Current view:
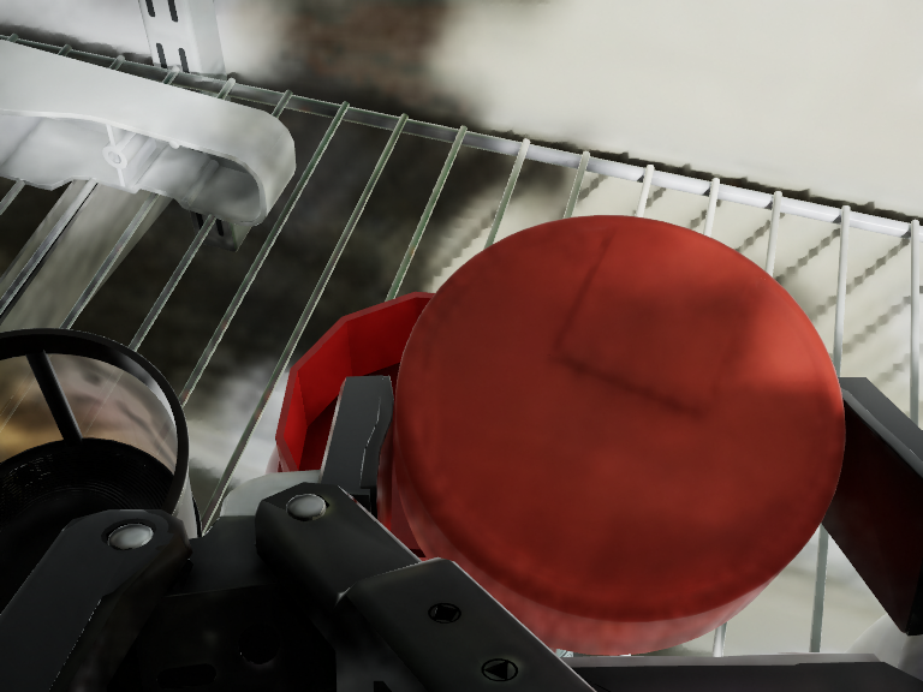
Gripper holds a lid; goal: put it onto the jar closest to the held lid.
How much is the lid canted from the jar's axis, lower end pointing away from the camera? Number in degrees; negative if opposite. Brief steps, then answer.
If it were straight, the lid would be seen about 33° from end-on
It's seen about 23° from end-on
Its back end leans 33 - 23 = 10° closer to the camera, so its lower end points farther from the camera
Final answer: 10
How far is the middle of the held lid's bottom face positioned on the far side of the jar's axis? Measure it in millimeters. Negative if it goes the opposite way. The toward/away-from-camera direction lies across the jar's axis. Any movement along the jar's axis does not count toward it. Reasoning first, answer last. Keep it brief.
Lower end at (598,452), jar at (441,412)
Gap along the axis ≈ 11.9 mm
Pushed straight on, it lands at (589,490)
Its miss has a component of 58.1 px closer to the camera
Scale that way ≈ 4.92 px/mm
Offset = 58.1 / 4.92 = 11.8 mm
Final answer: -11.8
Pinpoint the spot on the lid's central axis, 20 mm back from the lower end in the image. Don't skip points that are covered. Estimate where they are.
(616,401)
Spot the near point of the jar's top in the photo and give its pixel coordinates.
(414,560)
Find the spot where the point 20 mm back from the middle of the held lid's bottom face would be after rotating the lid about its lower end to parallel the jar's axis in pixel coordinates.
(616,378)
